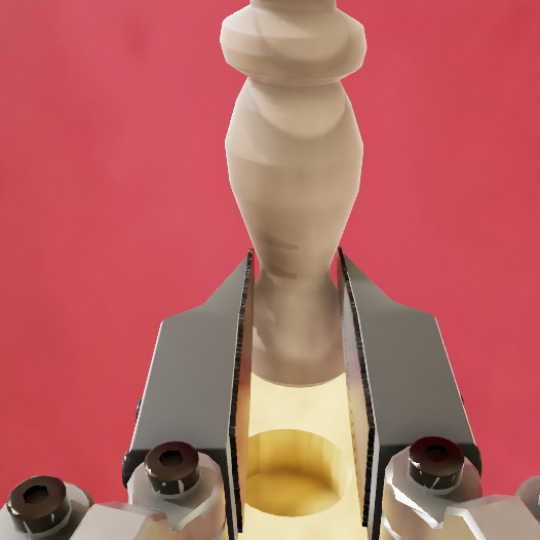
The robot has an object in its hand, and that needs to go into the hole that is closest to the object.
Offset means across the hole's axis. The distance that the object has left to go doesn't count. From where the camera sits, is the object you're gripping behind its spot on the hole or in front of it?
Behind
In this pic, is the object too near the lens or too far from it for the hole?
Too far
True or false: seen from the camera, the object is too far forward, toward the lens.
False
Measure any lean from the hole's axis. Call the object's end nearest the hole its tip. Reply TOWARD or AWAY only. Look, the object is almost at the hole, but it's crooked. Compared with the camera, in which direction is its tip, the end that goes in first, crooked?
TOWARD
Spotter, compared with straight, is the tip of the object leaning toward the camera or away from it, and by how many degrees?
Toward the camera, 2°
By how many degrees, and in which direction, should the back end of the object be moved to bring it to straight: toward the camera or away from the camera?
2°, toward the camera
